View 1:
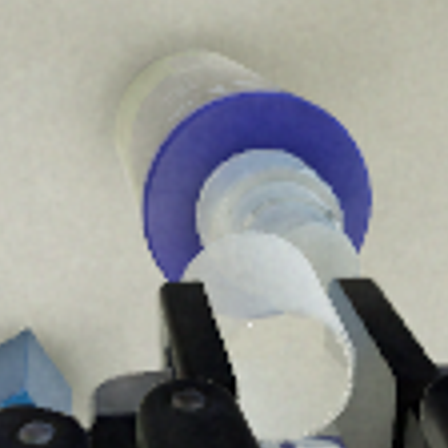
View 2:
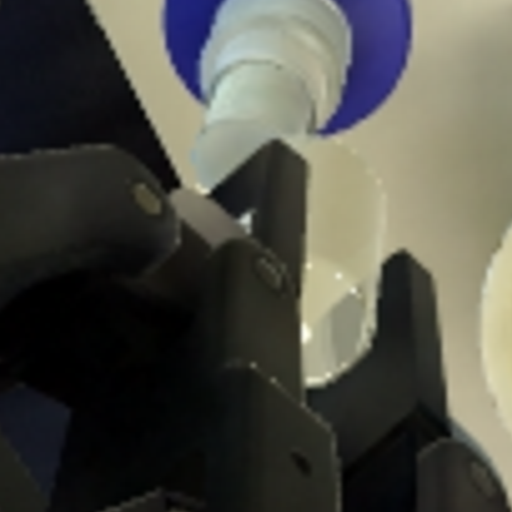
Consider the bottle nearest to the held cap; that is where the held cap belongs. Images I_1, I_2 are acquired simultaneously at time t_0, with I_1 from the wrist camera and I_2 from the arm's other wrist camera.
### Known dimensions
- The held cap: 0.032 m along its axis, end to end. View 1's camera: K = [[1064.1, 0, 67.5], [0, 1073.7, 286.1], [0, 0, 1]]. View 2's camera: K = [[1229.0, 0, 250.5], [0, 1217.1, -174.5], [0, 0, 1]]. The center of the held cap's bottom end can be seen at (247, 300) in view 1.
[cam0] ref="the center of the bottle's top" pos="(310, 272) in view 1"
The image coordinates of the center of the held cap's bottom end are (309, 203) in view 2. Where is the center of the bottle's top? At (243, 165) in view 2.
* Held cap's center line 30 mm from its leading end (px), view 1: (282, 373)
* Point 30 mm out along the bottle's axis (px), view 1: (355, 328)
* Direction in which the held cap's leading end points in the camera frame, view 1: [-0.02, -0.35, 0.94]
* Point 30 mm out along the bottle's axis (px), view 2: (210, 278)
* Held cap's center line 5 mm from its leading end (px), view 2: (307, 220)
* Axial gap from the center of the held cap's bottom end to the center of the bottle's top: 2.0 mm
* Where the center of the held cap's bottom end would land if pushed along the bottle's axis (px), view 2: (310, 197)
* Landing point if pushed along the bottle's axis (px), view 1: (245, 296)
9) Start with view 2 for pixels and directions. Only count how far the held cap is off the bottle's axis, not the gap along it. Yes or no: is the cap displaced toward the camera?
No
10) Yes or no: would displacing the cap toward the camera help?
Yes
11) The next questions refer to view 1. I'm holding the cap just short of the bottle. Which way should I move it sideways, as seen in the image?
Right.
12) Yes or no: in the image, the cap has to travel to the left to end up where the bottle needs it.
No
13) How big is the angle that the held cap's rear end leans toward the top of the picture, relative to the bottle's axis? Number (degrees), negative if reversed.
-3.8
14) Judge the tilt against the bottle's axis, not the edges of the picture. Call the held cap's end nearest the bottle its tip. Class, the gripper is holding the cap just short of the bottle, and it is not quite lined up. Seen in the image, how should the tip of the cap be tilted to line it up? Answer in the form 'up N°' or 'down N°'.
down 3.8°
